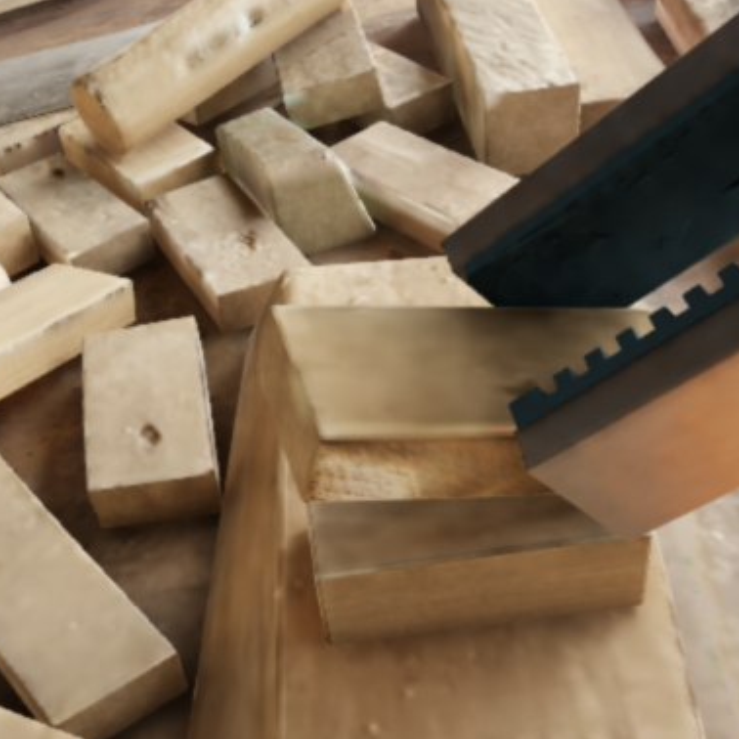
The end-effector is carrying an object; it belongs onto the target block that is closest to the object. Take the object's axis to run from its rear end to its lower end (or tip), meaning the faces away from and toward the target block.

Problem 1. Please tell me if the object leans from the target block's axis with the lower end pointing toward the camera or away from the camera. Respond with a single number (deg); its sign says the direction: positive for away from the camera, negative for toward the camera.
4.6
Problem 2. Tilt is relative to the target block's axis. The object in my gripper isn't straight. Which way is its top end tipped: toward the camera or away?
Toward the camera.
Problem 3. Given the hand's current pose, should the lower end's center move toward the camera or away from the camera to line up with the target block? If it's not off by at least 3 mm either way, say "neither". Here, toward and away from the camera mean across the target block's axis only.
neither
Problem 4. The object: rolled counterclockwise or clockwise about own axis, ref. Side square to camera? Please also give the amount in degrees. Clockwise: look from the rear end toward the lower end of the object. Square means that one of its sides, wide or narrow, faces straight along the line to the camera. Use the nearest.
counterclockwise, 32.3 deg
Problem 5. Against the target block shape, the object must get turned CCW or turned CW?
CW
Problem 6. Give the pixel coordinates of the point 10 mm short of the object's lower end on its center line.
(487, 380)
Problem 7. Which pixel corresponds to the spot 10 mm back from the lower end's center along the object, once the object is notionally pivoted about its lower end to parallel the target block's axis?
(462, 375)
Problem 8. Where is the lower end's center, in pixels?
(464, 432)
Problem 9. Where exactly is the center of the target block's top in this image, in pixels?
(464, 491)
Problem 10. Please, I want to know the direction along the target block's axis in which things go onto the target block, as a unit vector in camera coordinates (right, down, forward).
[0.19, 0.73, 0.65]
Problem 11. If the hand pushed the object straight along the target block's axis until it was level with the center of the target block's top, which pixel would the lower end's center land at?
(466, 488)
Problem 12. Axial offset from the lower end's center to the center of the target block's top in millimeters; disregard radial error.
10.6 mm
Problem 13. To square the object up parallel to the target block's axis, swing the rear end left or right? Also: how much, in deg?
left, 17.4 deg
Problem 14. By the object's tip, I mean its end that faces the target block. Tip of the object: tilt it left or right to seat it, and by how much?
Right by 17.4°
